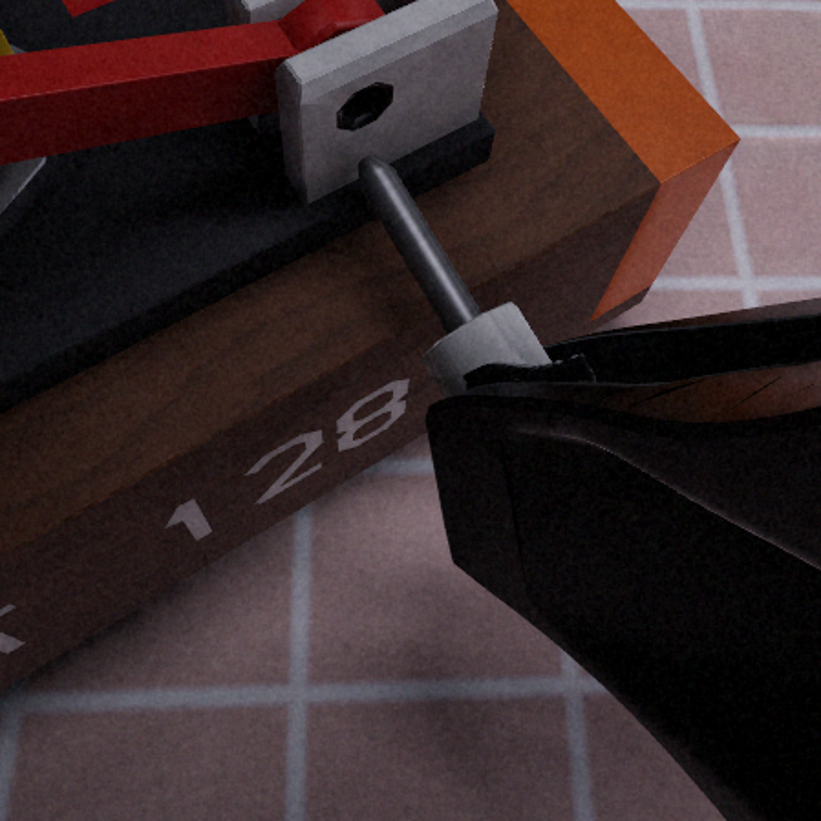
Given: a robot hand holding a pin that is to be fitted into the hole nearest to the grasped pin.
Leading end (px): (365, 159)
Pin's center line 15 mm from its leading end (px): (423, 255)
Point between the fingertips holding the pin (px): (504, 439)
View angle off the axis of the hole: 61°
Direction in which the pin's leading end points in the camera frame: [-0.50, -0.83, 0.25]
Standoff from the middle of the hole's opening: 1.2 mm
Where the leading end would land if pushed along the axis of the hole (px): (361, 152)

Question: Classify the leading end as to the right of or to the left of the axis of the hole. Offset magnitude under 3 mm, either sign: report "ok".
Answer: Left

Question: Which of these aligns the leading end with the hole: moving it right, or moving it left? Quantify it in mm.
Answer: 3.7 mm right

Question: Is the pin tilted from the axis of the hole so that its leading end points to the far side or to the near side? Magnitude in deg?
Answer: 7° to the near side

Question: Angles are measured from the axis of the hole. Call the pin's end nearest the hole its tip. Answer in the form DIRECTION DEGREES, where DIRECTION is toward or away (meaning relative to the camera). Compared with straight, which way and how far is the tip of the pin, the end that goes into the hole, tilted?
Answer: toward 7

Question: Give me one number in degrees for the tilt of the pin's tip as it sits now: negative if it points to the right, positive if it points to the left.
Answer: -4°

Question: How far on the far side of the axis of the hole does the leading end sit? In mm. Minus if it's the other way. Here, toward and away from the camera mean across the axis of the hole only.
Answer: +9.2

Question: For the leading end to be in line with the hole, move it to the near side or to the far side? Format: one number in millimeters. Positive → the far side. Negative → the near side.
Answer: -9.2
